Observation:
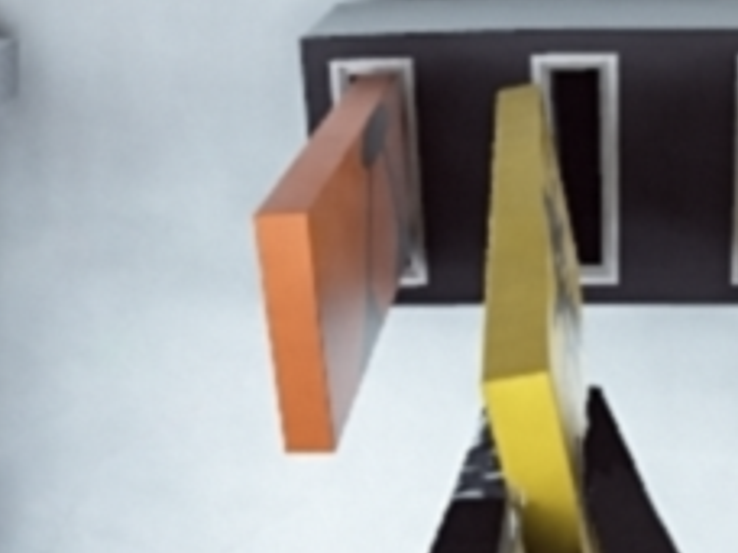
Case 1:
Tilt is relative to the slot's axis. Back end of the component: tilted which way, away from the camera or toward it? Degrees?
Away from the camera, 3°
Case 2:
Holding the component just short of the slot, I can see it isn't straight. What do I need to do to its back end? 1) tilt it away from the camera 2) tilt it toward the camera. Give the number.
2
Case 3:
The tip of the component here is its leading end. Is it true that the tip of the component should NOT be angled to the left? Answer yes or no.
yes
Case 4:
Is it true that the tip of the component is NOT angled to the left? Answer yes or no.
no
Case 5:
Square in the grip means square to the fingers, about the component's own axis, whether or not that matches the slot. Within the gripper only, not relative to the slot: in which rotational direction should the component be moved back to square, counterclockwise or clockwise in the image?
Clockwise
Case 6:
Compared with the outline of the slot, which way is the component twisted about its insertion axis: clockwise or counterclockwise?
It's twisted counterclockwise.
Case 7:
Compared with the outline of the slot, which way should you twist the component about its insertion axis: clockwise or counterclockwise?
Twist it clockwise.
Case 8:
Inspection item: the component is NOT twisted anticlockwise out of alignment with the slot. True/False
False
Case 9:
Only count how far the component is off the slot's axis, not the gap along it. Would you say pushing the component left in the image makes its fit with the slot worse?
Yes
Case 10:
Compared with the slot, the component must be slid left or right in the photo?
Right
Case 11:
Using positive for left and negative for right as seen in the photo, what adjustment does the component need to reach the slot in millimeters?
-6.1 mm
